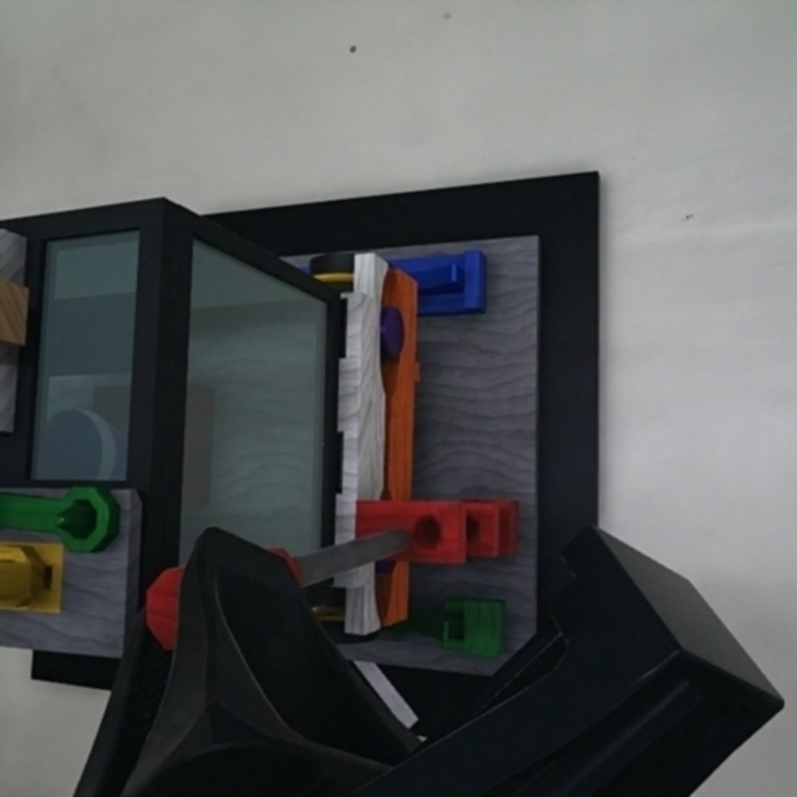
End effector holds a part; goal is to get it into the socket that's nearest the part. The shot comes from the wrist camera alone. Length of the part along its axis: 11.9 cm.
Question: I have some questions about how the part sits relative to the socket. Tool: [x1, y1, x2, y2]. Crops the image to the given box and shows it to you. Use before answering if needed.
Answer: [340, 460, 470, 590]
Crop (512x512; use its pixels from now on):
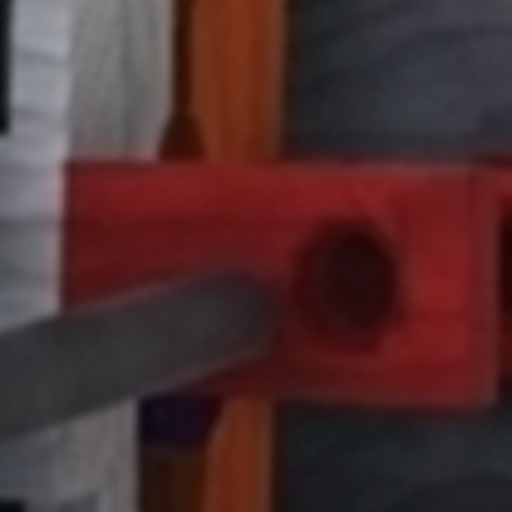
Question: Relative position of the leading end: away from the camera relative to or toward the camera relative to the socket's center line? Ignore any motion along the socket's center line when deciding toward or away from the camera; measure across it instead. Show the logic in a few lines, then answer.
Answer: Leading end at (261, 304), socket at (342, 284)
Gap along the axis ≈ 2.1 mm
Pushed straight in, it lands at (269, 303)
Its miss has a component of 74.7 px away from the camera
Scale that way ≈ 11.08 px/mm
Offset = 74.7 / 11.08 = 6.7 mm
Answer: away
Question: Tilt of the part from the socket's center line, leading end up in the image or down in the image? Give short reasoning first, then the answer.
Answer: Leading end at (261, 304)
30 mm back along its center line: (108, 353)
If it were straight, that would be at (119, 320)
The difference has a component of 30.9 px down in the image
At about 13.24 px/mm, that's 30.9 / 13.24 = 2.3 mm
Its rear end leans asin(2.3 / 30) = 4° that way, so its leading end points up in the image
Answer: up
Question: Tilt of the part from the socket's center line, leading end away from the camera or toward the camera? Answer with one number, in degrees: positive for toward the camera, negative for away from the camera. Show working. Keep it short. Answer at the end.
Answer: Leading end at (261, 304)
30 mm back along its center line: (108, 353)
If it were straight, that would be at (119, 320)
The difference has a component of 15.5 px away from the camera
At about 12.08 px/mm, that's 15.5 / 12.08 = 1.3 mm
Its rear end leans asin(1.3 / 30) = 2° that way, so its leading end points toward the camera
Answer: 2
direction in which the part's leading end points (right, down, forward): [0.39, 0.03, 0.92]
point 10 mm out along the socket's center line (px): (301, 289)
